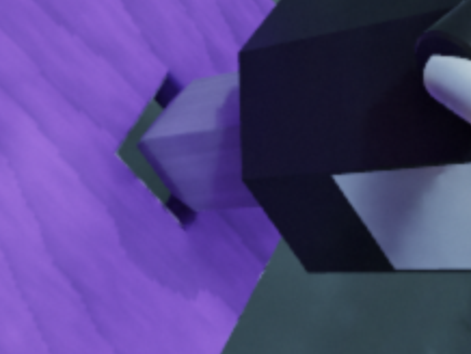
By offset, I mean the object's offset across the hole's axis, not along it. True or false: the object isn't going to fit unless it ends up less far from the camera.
False
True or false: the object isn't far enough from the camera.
True
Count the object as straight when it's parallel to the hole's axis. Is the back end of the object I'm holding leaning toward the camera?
No.
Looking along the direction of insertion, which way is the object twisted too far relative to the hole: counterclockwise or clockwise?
clockwise
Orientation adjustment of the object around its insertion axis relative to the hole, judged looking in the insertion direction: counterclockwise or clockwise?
counterclockwise
